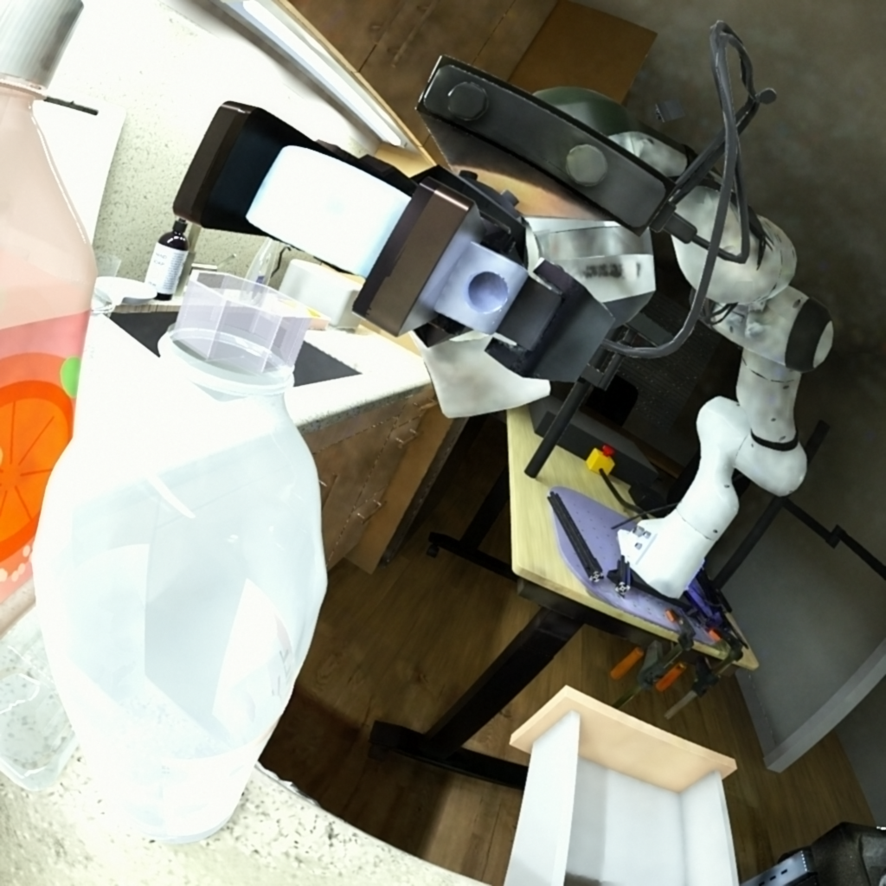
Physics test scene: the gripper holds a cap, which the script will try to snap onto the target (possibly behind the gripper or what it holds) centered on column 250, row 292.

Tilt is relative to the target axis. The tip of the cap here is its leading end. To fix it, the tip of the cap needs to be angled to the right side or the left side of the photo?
It needs to be angled to the right side.
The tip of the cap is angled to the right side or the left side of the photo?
It is angled to the left side.
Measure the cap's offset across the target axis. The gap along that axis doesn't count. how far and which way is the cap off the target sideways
10.7 mm right
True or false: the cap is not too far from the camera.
True
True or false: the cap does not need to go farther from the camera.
False
